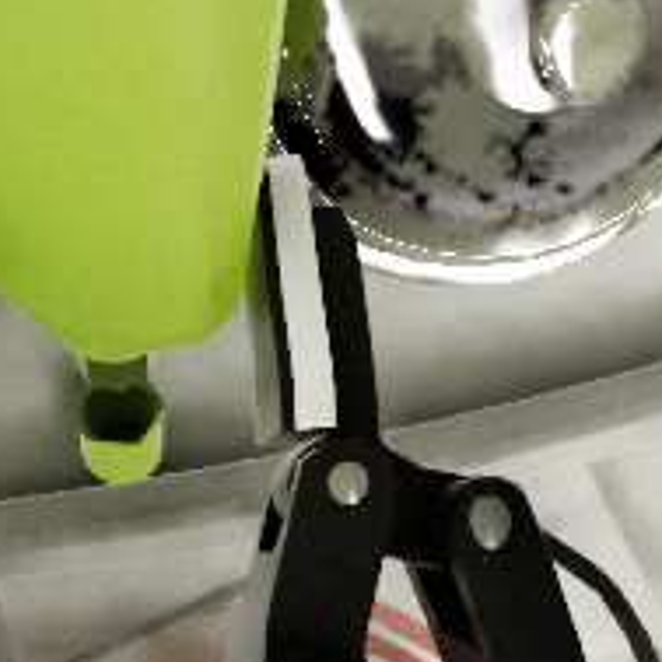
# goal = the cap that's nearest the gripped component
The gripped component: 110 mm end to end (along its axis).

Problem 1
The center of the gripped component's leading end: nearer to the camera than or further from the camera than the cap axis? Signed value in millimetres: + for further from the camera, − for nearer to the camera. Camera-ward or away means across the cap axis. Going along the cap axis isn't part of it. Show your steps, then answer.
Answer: Leading end at (115, 357), cap at (118, 411)
Gap along the axis ≈ 29.9 mm
Pushed straight in, it lands at (124, 444)
Its miss has a component of 34.2 px nearer to the camera
Scale that way ≈ 3.95 px/mm
Offset = 34.2 / 3.95 = 8.7 mm
Answer: -8.7

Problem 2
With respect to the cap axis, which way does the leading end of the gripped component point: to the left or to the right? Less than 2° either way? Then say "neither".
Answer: neither

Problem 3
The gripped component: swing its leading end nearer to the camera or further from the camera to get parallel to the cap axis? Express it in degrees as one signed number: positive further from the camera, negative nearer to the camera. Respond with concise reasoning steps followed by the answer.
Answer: If it were straight, the gripped component would be seen about 38° from end-on
It's seen about 32° from end-on
Its back end leans 38 - 32 = 6° nearer to the camera, so its leading end points further from the camera
Answer: -6

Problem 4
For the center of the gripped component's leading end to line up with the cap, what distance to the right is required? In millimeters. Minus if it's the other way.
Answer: -0.4
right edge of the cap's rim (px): (156, 407)
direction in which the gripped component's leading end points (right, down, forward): [0.01, 0.62, 0.79]
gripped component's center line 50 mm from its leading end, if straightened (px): (94, 131)
